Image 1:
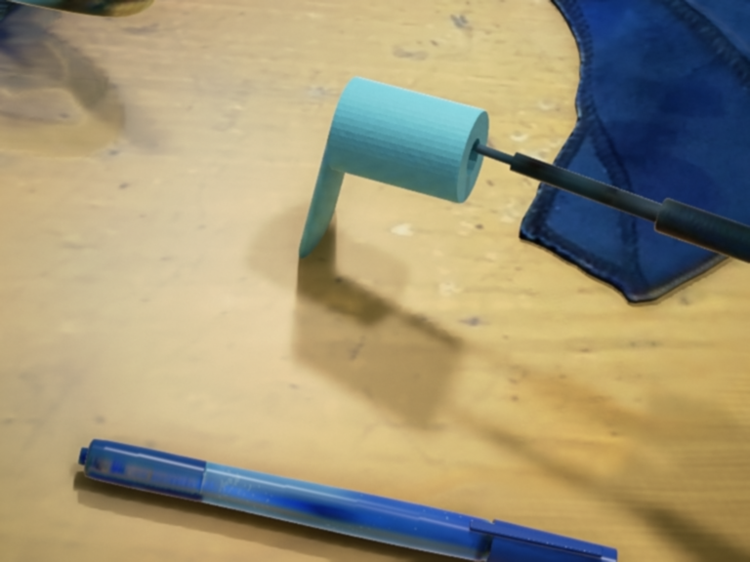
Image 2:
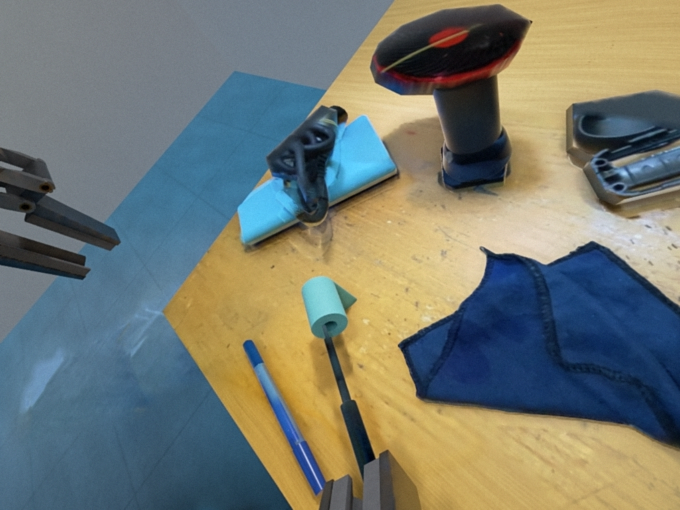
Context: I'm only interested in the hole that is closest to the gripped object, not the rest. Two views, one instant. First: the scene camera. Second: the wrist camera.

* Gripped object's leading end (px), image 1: (477, 148)
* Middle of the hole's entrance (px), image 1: (473, 157)
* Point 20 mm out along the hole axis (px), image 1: (552, 178)
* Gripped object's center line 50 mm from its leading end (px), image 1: (676, 217)
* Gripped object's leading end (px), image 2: (323, 326)
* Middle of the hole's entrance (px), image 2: (329, 326)
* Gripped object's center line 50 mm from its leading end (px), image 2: (351, 410)
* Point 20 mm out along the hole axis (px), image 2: (338, 353)
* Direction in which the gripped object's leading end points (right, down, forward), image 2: [-0.30, -0.66, 0.69]
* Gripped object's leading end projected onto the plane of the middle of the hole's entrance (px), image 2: (323, 324)
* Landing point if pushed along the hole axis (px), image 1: (471, 146)
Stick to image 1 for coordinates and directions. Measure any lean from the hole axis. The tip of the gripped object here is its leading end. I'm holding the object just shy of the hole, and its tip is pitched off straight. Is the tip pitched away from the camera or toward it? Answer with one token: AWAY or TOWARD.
TOWARD
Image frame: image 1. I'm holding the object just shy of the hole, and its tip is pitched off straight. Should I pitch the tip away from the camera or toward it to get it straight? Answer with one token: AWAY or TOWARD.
AWAY
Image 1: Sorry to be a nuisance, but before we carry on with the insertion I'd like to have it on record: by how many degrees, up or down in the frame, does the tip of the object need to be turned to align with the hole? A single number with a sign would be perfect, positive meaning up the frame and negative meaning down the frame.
-4.4°
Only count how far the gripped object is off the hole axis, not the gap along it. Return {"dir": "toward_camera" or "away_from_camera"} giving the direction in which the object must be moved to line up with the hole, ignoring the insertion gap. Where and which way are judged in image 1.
{"dir": "away_from_camera"}
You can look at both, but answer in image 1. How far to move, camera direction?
5 mm away from the camera.
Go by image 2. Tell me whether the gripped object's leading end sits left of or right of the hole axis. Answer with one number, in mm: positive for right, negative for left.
-3
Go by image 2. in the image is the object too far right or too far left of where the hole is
too far left
